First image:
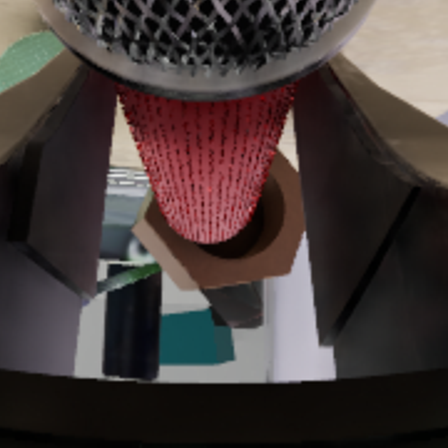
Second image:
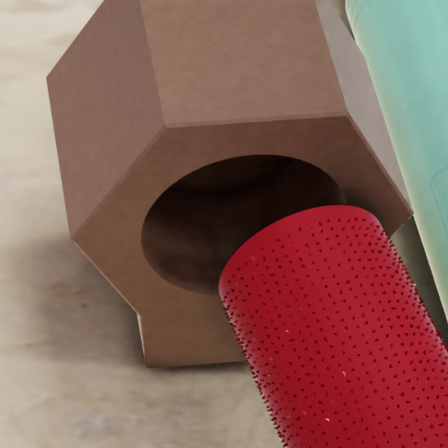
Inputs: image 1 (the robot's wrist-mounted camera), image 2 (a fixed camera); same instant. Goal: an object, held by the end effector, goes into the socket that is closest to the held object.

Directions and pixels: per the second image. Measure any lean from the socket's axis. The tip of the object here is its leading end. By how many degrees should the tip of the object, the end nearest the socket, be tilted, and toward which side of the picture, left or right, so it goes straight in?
10° to the right
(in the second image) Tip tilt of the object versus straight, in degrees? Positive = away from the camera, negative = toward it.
-7°
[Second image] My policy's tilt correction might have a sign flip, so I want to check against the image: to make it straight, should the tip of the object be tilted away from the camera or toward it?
The tip should be tilted away from the camera.
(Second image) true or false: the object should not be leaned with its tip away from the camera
false
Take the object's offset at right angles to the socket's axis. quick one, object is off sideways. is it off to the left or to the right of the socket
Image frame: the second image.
to the right
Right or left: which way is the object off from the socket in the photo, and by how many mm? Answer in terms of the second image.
Right, 10.0 mm
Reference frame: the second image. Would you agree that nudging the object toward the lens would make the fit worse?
No
